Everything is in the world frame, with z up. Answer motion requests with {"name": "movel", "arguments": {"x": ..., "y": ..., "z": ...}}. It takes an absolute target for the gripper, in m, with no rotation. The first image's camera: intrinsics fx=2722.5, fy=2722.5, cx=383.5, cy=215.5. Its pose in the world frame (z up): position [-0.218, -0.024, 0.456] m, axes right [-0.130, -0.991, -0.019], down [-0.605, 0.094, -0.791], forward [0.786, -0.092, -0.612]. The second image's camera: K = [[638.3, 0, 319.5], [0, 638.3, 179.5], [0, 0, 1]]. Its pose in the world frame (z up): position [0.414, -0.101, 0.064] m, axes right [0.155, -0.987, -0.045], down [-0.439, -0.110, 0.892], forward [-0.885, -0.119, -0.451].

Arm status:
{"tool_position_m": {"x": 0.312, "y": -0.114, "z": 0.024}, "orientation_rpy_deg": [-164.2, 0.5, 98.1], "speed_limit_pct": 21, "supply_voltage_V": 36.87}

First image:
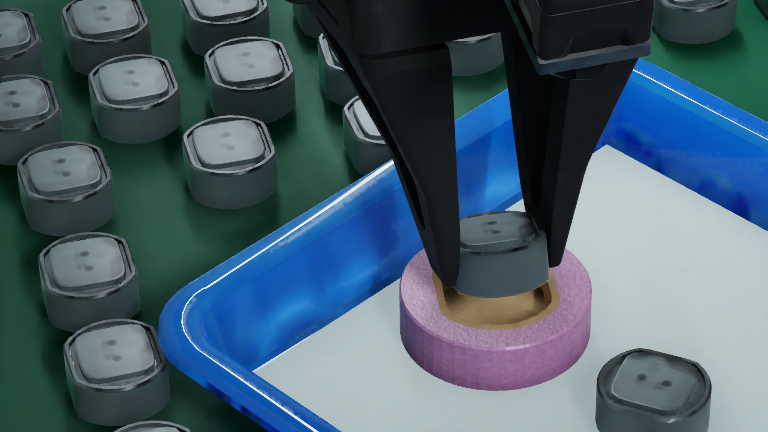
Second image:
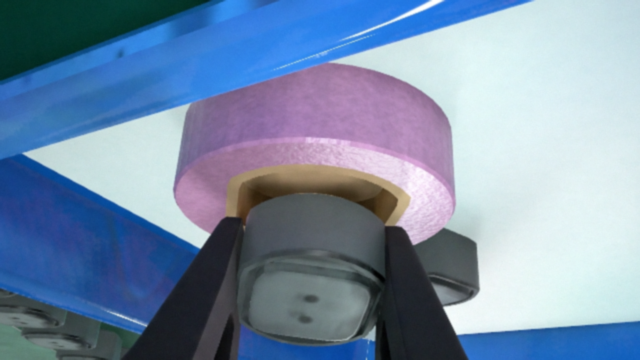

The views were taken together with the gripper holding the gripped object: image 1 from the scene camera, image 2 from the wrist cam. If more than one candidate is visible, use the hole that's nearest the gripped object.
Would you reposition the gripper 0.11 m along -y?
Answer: {"name": "movel", "arguments": {"x": 0.312, "y": -0.224, "z": 0.024}}

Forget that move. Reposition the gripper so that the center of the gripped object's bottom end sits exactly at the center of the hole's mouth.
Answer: {"name": "movel", "arguments": {"x": 0.315, "y": -0.114, "z": 0.019}}
